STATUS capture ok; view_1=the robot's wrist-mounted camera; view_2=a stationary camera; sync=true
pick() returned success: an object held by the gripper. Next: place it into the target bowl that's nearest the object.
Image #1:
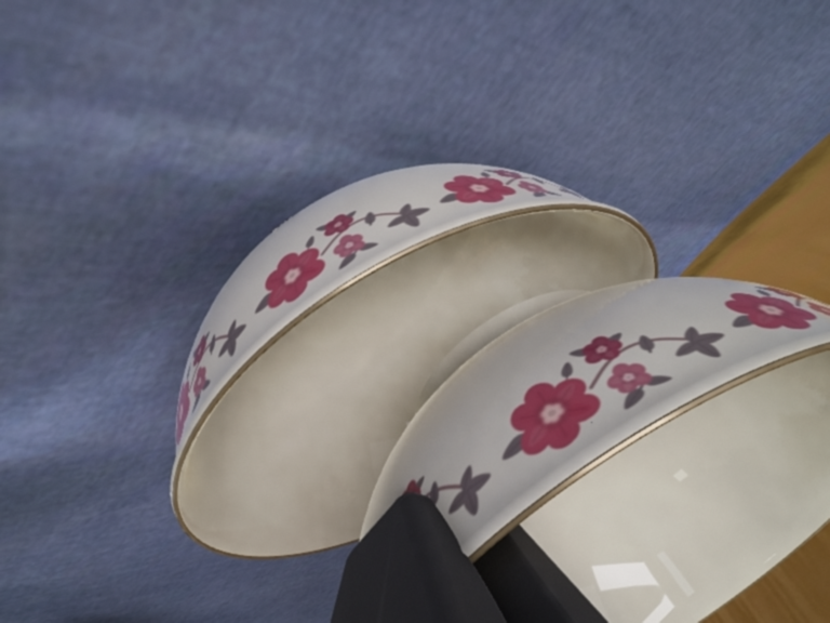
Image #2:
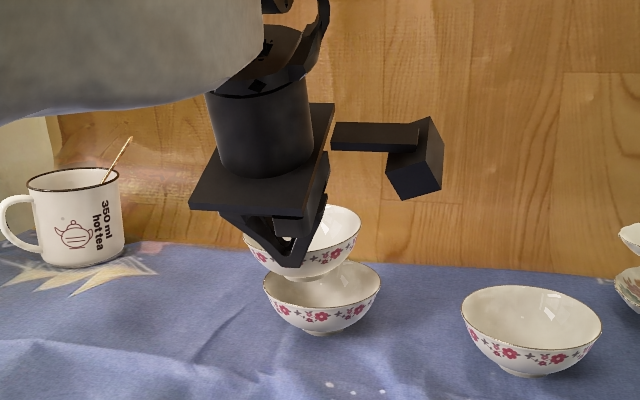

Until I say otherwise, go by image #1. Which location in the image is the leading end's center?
[518, 375]
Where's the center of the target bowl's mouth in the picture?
[435, 407]
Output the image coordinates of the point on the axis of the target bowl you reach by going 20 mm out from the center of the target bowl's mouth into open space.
[495, 505]
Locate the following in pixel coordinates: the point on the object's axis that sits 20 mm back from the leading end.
[585, 470]
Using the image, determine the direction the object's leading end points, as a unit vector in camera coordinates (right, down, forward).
[-0.44, -0.67, 0.60]
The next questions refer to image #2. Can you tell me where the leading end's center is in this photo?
[307, 270]
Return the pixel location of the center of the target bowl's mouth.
[321, 280]
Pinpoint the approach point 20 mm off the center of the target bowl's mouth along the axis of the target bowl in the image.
[321, 256]
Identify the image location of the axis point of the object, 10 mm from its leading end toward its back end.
[305, 258]
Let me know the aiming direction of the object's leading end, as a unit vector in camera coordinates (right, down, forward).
[0.09, 0.93, 0.36]
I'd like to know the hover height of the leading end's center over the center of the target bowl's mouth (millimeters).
4.6
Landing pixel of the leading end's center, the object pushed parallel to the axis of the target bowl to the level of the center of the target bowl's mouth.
[307, 275]
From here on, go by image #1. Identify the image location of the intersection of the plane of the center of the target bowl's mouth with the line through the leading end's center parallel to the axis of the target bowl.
[503, 355]
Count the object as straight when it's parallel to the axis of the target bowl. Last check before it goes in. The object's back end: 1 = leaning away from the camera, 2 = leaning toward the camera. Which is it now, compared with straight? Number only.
2
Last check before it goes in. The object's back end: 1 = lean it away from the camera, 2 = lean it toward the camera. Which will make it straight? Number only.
1
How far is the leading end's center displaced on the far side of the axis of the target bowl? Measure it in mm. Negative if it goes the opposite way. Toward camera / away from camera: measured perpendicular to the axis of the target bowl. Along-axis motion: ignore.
-2.4
